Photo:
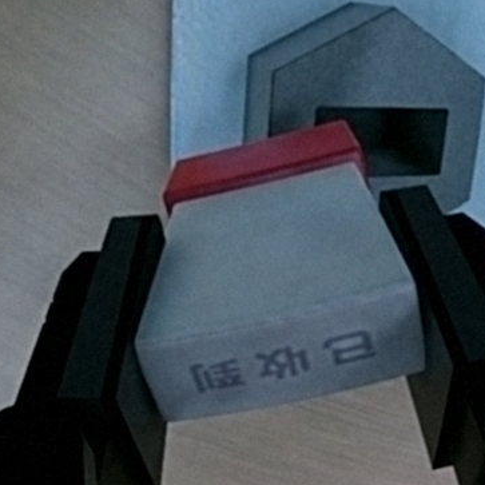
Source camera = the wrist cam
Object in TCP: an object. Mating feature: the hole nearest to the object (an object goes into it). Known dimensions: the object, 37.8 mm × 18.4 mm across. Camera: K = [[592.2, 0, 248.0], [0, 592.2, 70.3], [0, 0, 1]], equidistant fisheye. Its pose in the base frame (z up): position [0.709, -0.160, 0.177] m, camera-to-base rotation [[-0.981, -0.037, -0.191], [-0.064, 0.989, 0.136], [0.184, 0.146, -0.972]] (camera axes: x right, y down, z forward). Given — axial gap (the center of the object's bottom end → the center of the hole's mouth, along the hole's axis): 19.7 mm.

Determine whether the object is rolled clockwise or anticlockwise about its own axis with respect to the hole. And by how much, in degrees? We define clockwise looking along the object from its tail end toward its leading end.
18 deg anticlockwise
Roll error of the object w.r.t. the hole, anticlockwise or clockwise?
anticlockwise
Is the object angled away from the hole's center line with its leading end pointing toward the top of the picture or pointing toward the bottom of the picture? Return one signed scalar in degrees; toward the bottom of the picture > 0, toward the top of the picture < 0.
-1
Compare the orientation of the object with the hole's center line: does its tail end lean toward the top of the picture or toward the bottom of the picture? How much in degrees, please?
1 deg down
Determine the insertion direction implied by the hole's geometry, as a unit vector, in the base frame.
[0.00, 0.00, -1.00]
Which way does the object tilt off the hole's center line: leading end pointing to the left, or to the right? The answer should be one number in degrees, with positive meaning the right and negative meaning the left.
11
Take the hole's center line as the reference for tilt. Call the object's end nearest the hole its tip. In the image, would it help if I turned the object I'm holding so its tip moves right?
No
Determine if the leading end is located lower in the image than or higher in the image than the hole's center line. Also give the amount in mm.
0.7 mm lower
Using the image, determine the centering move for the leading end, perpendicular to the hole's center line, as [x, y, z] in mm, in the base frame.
[-34.9, -2.9, 0.0]
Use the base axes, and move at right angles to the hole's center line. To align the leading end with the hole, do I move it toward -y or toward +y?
-y
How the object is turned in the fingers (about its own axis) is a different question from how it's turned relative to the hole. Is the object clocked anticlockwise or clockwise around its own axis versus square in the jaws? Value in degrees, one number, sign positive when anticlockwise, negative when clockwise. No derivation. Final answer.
8
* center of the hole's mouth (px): (382, 142)
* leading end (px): (269, 178)
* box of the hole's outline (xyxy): [309, 105, 449, 178]
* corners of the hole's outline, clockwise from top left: (316, 105), (449, 108), (440, 175), (309, 178)
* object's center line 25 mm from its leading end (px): (272, 226)
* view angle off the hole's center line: 28 deg
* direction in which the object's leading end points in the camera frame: [0.01, -0.17, 0.99]
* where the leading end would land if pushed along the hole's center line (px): (252, 153)
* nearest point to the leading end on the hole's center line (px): (414, 164)
